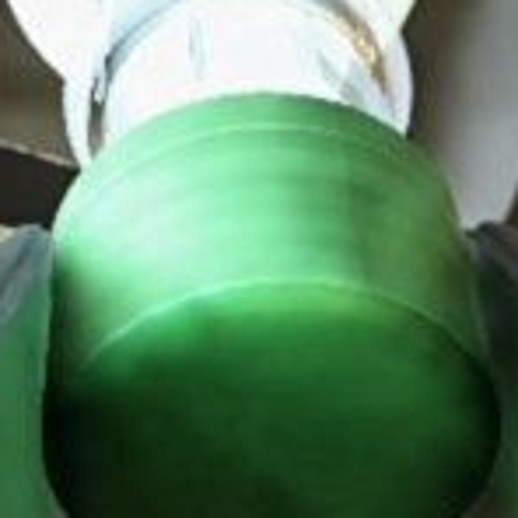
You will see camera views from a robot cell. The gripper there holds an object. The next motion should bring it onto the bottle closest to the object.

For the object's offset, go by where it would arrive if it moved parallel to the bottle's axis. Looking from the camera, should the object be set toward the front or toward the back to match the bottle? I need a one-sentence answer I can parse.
It should be set toward the front.

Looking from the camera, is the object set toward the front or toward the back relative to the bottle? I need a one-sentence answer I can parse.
It is set toward the back.

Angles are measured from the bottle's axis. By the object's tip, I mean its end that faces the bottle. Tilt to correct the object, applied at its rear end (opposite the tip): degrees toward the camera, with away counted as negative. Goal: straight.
8.6°

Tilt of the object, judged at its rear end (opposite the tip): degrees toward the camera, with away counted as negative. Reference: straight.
-8.6°

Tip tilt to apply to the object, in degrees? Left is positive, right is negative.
+1.9°

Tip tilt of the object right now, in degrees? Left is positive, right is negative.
-1.9°

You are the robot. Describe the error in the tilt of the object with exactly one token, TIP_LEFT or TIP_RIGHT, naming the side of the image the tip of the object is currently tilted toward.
TIP_RIGHT
